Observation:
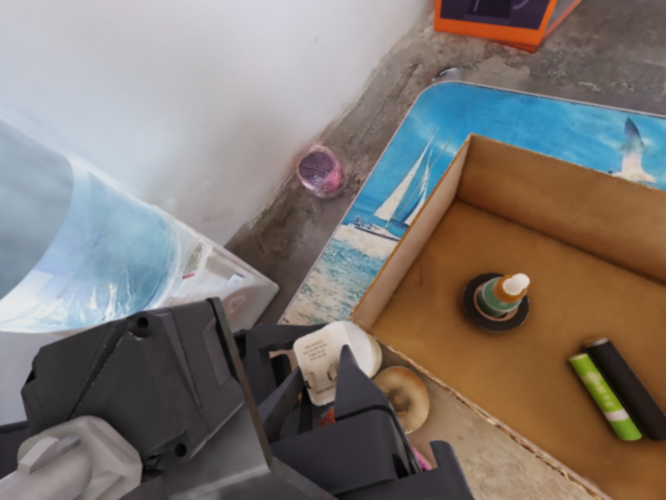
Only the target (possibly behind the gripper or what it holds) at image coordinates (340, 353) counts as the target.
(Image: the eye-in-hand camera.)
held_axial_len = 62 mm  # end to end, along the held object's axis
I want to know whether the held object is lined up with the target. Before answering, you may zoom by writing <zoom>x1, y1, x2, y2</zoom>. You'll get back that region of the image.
<zoom>300, 280, 450, 430</zoom>
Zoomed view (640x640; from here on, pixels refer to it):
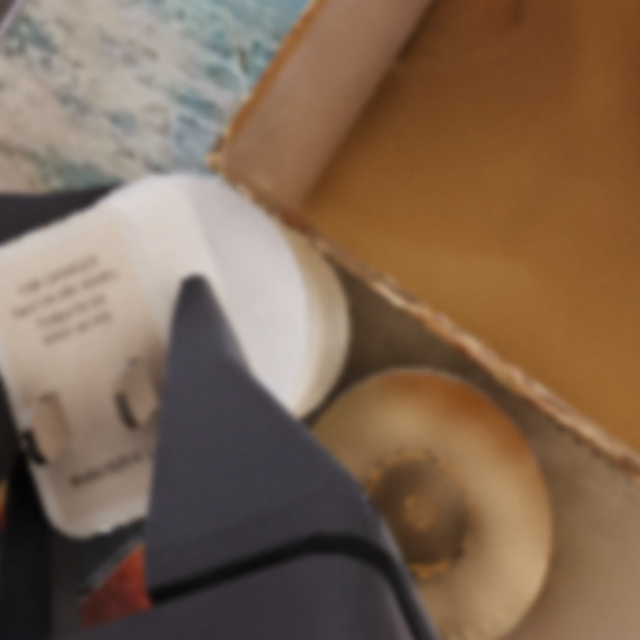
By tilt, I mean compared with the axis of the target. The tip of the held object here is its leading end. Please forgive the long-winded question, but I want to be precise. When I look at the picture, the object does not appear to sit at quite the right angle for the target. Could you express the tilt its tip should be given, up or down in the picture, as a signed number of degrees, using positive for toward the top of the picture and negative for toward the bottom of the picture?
-10°
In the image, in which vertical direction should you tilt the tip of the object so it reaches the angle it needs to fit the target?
Down
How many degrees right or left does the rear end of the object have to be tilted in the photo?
2° left.
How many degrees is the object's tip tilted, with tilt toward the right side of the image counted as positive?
-2°
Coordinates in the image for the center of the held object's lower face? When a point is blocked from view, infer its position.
(156, 311)
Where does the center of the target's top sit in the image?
(171, 312)
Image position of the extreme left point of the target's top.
(42, 313)
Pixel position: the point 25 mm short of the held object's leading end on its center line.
(126, 337)
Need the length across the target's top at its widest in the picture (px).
289
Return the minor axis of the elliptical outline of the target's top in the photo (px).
261
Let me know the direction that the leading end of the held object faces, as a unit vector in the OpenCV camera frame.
[0.20, 0.19, 0.96]
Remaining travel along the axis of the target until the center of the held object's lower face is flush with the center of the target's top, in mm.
Unclear from nearly end-on: about 0 to 17 mm. A look from the side would help.
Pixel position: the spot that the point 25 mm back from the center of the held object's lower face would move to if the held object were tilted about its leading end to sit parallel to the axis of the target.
(120, 306)
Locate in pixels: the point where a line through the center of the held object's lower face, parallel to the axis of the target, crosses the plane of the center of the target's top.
(173, 313)
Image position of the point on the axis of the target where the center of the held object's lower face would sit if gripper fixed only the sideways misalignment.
(154, 310)
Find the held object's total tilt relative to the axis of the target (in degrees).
11
